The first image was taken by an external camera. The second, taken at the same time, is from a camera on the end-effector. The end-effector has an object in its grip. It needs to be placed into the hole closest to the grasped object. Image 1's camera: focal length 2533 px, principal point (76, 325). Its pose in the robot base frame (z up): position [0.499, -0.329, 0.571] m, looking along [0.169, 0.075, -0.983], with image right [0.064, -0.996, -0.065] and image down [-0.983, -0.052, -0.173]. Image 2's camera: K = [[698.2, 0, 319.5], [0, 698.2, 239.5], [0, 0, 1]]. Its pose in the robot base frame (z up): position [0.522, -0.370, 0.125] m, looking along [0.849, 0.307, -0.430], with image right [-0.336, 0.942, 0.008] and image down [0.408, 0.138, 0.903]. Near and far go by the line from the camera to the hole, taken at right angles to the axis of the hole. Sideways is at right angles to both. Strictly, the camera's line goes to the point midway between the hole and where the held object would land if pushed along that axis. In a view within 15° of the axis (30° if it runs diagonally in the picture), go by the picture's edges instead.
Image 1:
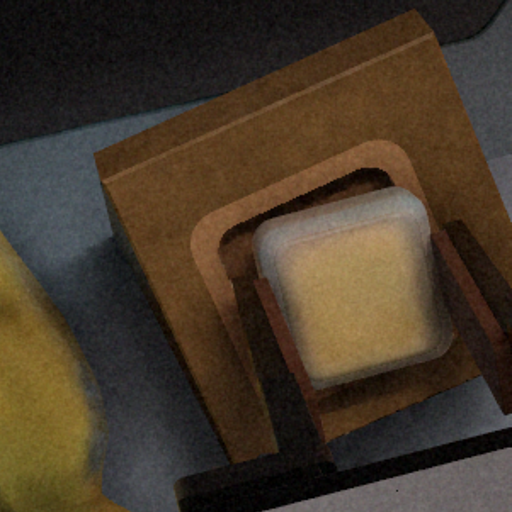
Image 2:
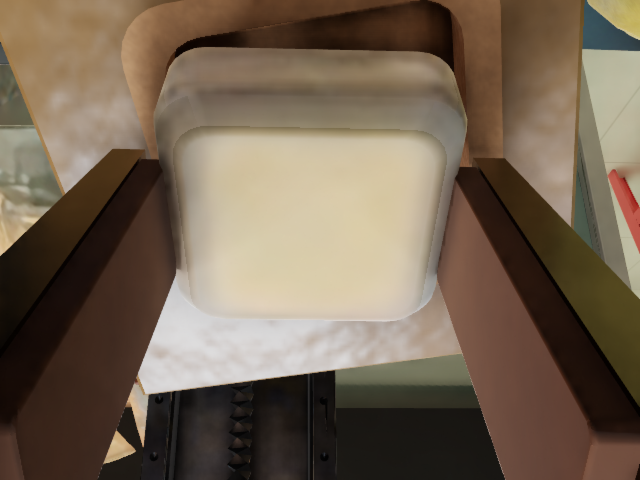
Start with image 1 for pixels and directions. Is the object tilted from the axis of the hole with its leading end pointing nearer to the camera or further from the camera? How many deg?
Further, 9 deg
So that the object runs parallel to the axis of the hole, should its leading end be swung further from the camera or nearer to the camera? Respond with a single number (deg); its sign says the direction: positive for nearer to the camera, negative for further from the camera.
9
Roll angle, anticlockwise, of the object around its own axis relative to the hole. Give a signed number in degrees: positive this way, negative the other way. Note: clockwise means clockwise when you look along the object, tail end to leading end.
-11
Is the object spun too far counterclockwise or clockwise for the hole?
Clockwise
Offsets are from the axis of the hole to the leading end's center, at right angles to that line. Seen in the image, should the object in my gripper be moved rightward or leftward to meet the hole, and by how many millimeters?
Leftward, 2.4 mm
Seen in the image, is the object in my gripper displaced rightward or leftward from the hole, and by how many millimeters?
Rightward, 2.4 mm
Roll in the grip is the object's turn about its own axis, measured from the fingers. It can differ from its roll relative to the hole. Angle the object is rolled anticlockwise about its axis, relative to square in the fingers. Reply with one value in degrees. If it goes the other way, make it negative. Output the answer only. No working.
0
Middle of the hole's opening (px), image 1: (331, 278)
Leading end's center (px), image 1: (348, 283)
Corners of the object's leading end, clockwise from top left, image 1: (245, 223), (412, 180), (449, 343), (284, 385)
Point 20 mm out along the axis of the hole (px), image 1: (349, 313)
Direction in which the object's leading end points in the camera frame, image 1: [-0.05, -0.21, 0.98]
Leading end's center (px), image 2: (309, 168)
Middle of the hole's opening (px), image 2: (328, 159)
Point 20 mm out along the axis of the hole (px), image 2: (334, 239)
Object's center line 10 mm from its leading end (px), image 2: (308, 217)
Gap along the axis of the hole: 3.8 mm
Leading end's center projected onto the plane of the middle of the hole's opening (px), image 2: (309, 155)
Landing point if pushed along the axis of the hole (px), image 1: (344, 277)
